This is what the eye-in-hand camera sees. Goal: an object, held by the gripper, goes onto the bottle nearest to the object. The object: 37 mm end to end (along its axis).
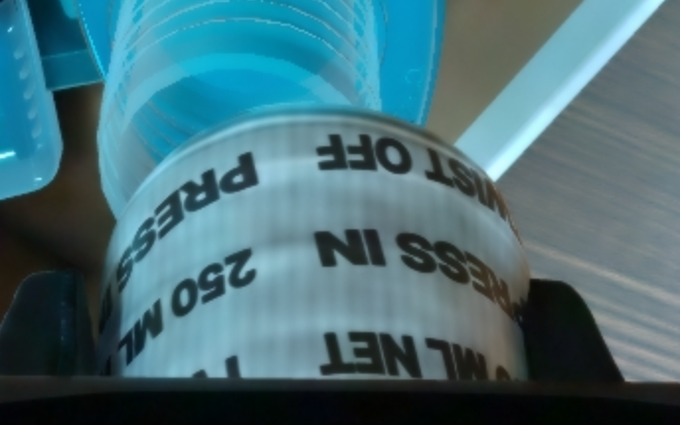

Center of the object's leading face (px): [314, 247]
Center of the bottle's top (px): [238, 173]
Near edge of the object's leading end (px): [324, 89]
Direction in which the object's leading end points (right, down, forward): [0.00, -0.67, 0.75]
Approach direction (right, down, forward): [0.01, -0.60, 0.80]
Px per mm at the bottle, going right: 11.8

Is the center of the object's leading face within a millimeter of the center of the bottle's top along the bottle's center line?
No
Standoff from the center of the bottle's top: 10.5 mm
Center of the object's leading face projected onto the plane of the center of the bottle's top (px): [315, 172]
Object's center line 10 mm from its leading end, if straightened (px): [313, 328]

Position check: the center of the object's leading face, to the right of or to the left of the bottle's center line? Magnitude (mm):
6.5 mm right

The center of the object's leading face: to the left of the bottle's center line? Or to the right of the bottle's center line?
Right

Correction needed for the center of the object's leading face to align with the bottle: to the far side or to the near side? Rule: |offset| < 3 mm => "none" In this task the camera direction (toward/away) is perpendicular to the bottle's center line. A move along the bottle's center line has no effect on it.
none

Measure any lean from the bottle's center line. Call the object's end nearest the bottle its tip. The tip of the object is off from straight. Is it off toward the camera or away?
toward

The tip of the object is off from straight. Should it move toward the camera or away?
away
